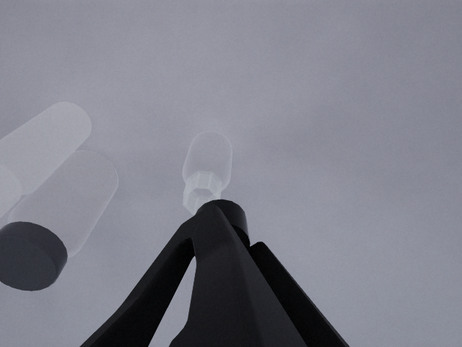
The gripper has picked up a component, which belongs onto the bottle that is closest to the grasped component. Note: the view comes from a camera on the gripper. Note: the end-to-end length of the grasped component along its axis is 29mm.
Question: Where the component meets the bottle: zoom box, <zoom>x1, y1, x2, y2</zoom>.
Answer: <zoom>130, 160, 280, 310</zoom>
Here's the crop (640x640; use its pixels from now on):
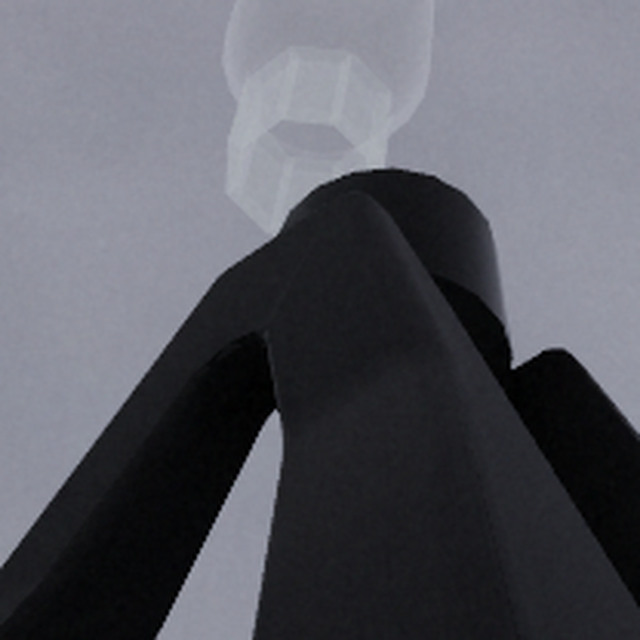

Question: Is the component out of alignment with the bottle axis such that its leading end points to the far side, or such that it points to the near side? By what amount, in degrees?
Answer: 2 degrees to the far side

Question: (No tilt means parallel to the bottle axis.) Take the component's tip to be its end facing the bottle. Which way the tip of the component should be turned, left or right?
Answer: It should be turned to the right.

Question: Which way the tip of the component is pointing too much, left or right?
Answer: It points too much to the left.

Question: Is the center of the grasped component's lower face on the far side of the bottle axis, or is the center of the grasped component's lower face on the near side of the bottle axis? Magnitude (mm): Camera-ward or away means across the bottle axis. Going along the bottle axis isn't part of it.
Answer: 2.6 mm to the far side

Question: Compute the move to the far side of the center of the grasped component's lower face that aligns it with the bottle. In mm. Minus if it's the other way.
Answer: -2.6

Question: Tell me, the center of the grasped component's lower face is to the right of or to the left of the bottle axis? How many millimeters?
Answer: 7.7 mm right

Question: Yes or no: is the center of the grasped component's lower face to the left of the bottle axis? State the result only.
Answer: no
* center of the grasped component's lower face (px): (385, 261)
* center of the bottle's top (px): (303, 175)
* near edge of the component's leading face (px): (400, 166)
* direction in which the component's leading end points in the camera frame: [-0.04, -0.47, 0.88]
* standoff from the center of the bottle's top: 6.8 mm
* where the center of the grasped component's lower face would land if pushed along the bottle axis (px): (389, 212)
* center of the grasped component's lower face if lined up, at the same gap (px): (294, 222)
